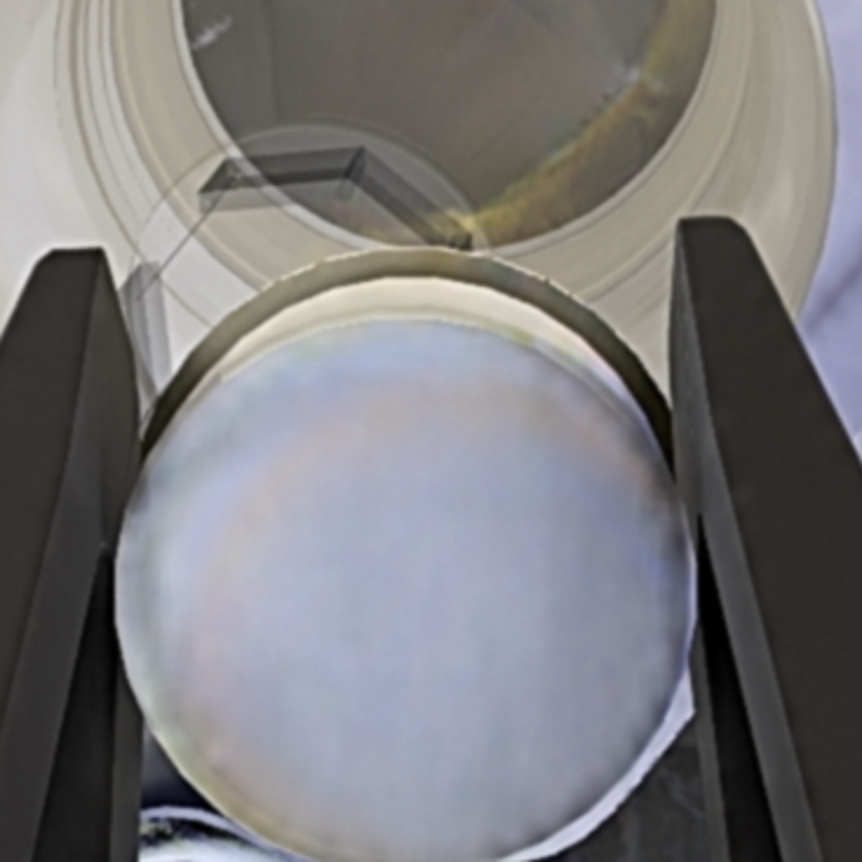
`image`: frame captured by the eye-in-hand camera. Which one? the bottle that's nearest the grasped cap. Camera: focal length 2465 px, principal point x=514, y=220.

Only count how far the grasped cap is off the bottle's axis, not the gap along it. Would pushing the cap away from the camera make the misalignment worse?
Yes
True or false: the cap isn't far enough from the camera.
False
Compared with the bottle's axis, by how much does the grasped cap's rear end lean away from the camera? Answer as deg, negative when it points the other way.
-6
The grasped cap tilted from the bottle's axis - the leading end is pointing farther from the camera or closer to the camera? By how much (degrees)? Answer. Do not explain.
6° farther
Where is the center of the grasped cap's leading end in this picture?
x=413, y=528
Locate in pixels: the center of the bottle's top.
x=292, y=364
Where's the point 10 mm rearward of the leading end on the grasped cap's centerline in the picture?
x=409, y=565
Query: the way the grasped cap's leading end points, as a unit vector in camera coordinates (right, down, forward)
[-0.02, -0.07, 1.00]
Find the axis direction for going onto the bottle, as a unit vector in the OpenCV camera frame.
[0.01, -0.18, 0.98]
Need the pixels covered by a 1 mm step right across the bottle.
15.2
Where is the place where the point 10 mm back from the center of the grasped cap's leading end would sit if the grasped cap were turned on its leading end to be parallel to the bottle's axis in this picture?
x=404, y=584
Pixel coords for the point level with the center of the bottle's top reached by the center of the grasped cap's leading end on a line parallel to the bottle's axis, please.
x=429, y=431
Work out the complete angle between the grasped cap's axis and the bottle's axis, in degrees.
6
